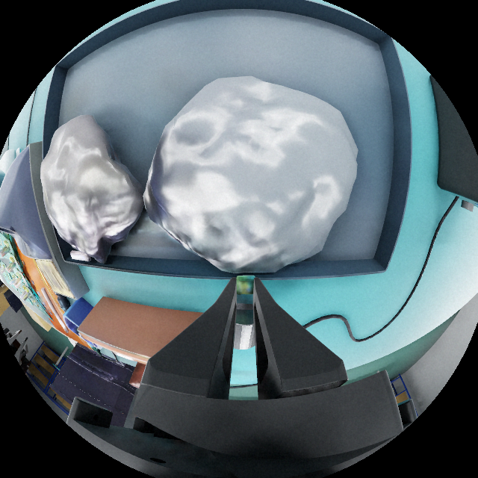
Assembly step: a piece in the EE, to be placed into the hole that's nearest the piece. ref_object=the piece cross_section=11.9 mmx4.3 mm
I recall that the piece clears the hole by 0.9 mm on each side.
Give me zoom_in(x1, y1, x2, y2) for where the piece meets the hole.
zoom_in(190, 240, 290, 340)
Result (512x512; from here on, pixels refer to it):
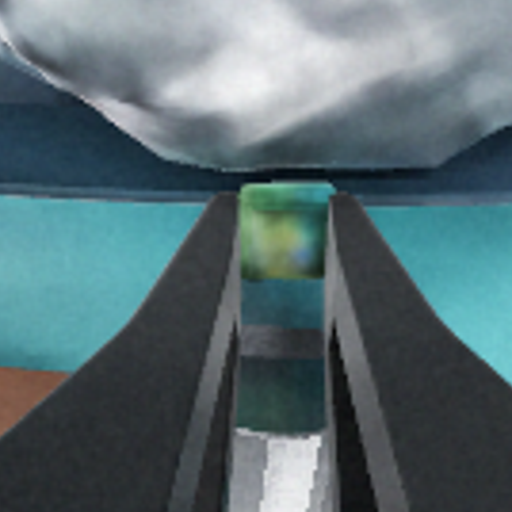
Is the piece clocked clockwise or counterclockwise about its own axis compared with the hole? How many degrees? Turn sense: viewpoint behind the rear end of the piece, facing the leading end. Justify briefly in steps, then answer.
Across its leading end, its midline runs from (235, 274) to (329, 272)
Matched to the hole, that would run from (235, 272) to (329, 275)
So it's rolled about 5° counterclockwise
Answer: Counterclockwise, 5 deg
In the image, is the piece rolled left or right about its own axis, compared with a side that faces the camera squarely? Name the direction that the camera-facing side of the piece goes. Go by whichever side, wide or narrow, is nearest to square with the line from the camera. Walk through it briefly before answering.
Across its leading end, its midline runs from (235, 274) to (329, 272)
Square to the camera, that would run from (235, 270) to (329, 277)
So it's rolled about 8° right
Answer: Right
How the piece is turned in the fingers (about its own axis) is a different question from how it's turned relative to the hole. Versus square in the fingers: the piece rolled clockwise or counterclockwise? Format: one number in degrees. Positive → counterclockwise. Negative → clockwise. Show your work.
Across its leading end, its midline runs from (235, 274) to (329, 272)
Square in the fingers, that would run from (235, 272) to (329, 275)
So it's rolled about 5° counterclockwise
Answer: 5
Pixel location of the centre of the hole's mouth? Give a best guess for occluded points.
(278, 341)
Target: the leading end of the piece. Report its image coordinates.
(282, 274)
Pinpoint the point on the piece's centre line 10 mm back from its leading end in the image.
(287, 212)
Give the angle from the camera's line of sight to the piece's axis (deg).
48 deg
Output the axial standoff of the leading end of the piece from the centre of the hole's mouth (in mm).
13.4 mm
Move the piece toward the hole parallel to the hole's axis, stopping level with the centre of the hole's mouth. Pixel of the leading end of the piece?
(274, 346)
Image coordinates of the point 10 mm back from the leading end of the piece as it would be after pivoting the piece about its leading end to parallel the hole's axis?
(288, 212)
